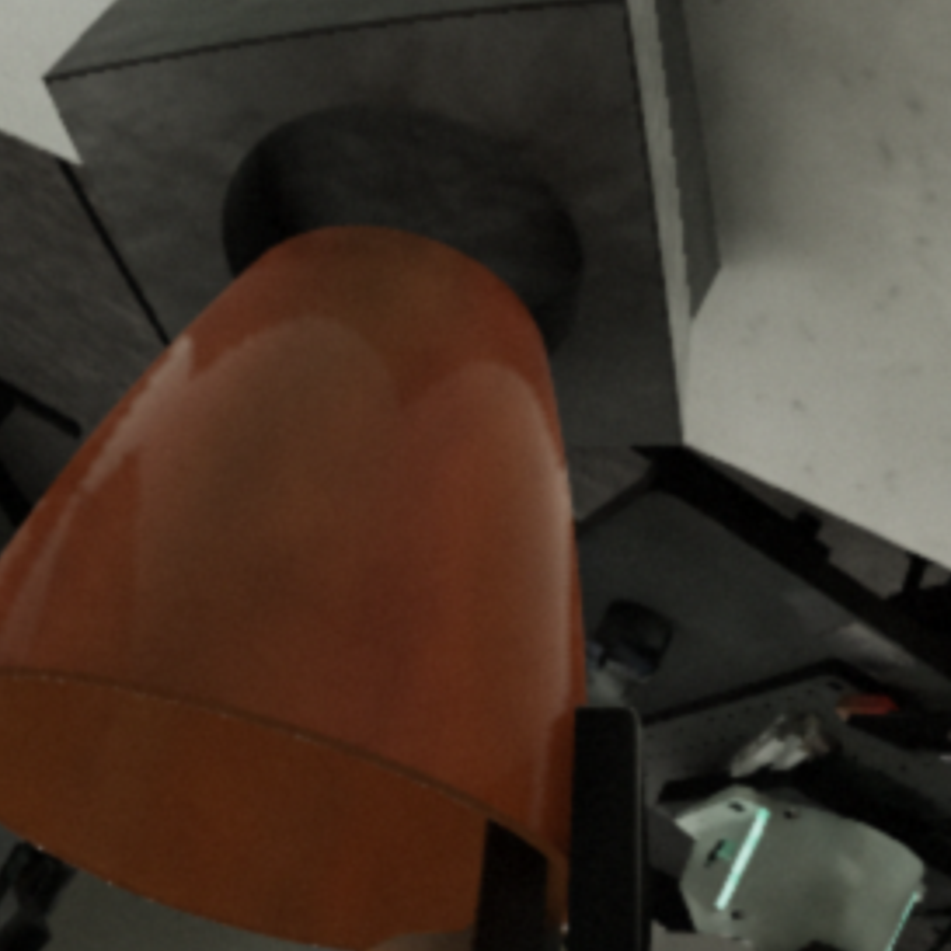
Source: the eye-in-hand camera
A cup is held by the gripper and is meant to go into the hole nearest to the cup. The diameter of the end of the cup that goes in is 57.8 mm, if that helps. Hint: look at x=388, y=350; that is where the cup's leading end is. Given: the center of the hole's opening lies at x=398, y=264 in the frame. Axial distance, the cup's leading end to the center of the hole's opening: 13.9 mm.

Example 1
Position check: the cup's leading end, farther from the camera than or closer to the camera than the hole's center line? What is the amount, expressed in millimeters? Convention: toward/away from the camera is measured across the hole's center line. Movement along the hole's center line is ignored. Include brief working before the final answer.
Leading end at x=388, y=350, hole at x=398, y=264
Gap along the axis ≈ 13.9 mm
Pushed straight in, it lands at x=408, y=291
Its miss has a component of 21.7 px farther from the camera
Scale that way ≈ 4.64 px/mm
Offset = 21.7 / 4.64 = 4.7 mm
Final answer: Farther, 4.7 mm
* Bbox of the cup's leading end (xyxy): [233, 220, 549, 457]
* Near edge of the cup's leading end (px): x=431, y=233
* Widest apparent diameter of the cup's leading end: 324 px
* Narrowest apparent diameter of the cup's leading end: 225 px
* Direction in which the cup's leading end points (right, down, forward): [0.14, -0.73, 0.67]
